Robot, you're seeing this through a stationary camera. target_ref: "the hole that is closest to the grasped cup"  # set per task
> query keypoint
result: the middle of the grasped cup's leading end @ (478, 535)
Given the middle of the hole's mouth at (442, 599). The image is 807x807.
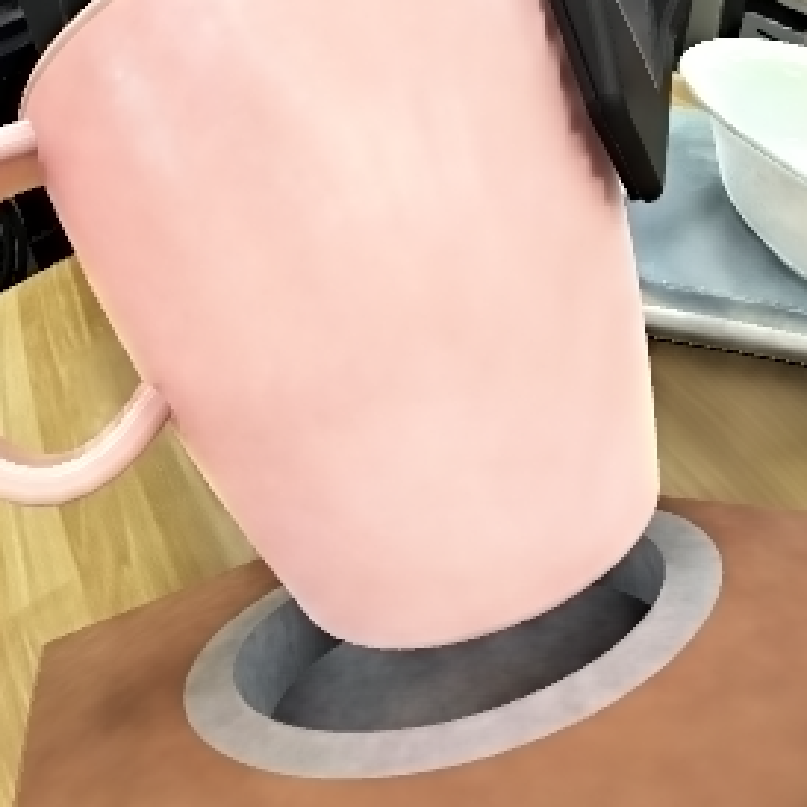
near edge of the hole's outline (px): (463, 717)
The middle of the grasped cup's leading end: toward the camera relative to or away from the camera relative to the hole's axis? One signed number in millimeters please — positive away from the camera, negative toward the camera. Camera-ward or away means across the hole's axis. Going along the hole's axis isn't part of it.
6.4
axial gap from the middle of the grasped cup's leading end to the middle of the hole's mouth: 4.7 mm
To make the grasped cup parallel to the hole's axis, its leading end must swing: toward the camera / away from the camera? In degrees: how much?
8° toward
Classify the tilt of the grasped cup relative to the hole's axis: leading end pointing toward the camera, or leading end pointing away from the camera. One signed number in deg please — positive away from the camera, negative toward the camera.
8
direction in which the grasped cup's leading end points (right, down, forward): [0.34, 0.88, 0.35]
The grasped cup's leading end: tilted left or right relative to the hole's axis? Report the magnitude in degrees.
6° right
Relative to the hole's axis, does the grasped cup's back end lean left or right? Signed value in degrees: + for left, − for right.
6
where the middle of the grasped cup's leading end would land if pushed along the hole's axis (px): (487, 567)
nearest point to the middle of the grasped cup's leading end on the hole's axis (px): (432, 564)
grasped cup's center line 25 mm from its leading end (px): (408, 354)
